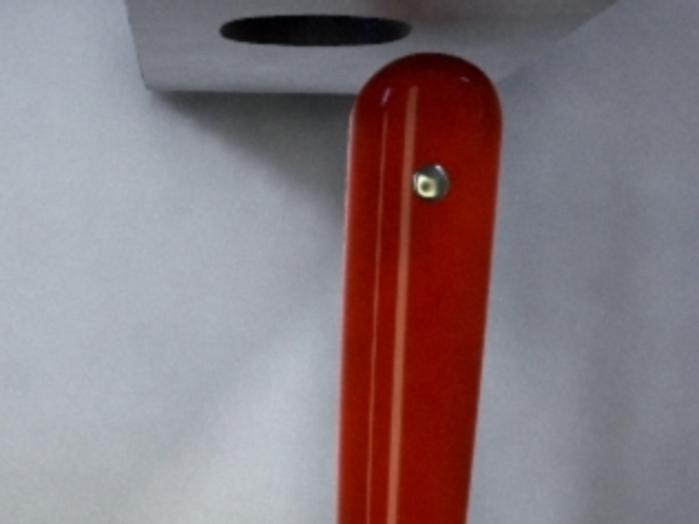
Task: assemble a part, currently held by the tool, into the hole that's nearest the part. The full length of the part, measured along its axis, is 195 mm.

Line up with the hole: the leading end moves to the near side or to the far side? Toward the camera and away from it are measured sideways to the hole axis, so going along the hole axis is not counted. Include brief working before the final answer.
Leading end at [429, 53], hole at [314, 31]
Gap along the axis ≈ 3.4 mm
Pushed straight in, it lands at [431, 26]
Its miss has a component of 3.7 px to the near side
Scale that way ≈ 1.66 px/mm
Offset = 3.7 / 1.66 = 2.2 mm
Answer: Far side

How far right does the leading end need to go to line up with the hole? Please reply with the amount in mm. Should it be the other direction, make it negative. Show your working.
Leading end at [429, 53], hole at [314, 31]
Gap along the axis ≈ 3.4 mm
Pushed straight in, it lands at [431, 26]
Its miss has a component of 116.4 px right
Scale that way ≈ 7.92 px/mm
Offset = 116.4 / 7.92 = 14.7 mm
Answer: -14.7
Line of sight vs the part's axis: 79°
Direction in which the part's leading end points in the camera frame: [0.04, -0.99, -0.12]
